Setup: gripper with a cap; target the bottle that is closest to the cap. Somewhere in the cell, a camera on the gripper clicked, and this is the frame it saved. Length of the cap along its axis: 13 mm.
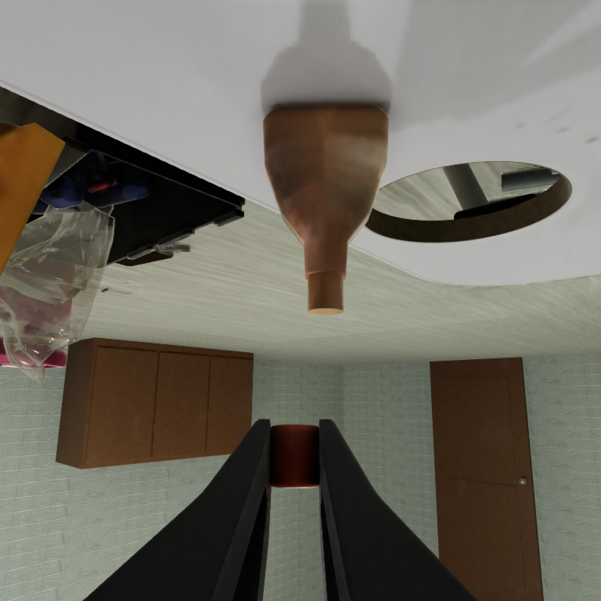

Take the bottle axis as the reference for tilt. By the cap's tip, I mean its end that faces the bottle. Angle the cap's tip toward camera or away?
toward
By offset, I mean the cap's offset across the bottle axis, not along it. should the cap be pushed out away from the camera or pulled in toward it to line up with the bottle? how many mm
pushed out away from the camera, 3.4 mm
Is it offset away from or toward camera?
Toward
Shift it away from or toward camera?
Away
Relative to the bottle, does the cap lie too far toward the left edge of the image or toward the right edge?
It lies too far toward the left edge.
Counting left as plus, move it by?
-7.4 mm
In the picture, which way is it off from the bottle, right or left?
left
